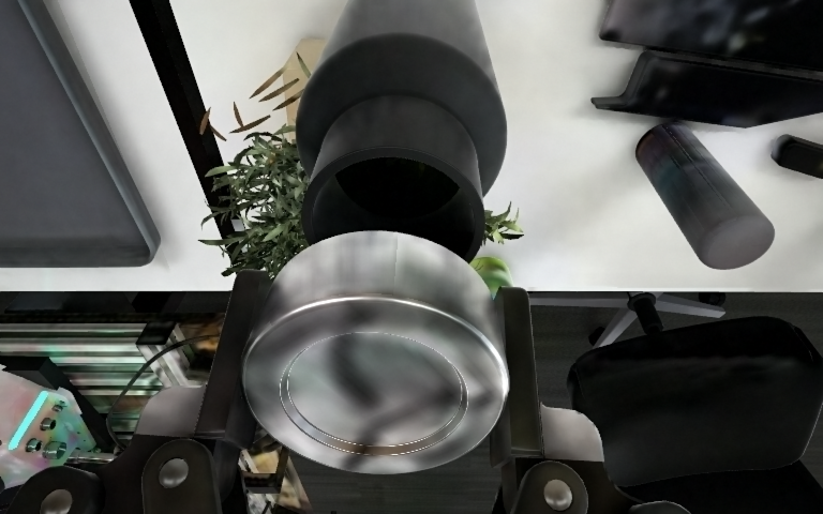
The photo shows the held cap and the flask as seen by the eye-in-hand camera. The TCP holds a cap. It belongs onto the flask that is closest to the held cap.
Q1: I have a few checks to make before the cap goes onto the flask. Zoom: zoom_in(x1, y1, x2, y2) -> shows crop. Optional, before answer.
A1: zoom_in(150, 104, 560, 514)
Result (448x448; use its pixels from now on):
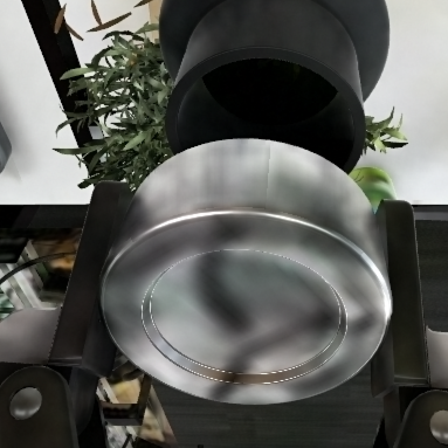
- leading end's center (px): (253, 243)
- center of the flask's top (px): (265, 137)
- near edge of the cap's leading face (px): (263, 137)
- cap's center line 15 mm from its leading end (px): (247, 294)
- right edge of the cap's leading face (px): (376, 255)
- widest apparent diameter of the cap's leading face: 252 px
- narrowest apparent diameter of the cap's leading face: 187 px
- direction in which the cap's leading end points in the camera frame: [0.02, -0.57, 0.82]
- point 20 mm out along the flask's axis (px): (259, 194)
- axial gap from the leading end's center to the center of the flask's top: 23 mm
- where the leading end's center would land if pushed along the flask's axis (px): (259, 176)
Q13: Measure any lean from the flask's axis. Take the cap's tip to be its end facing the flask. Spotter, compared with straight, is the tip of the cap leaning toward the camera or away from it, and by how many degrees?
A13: Away from the camera, 7°
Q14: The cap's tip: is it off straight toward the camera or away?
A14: Away, by 7°.
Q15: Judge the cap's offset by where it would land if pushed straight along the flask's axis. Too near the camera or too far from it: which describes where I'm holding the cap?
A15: Too far from it.
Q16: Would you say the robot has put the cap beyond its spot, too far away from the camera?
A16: Yes
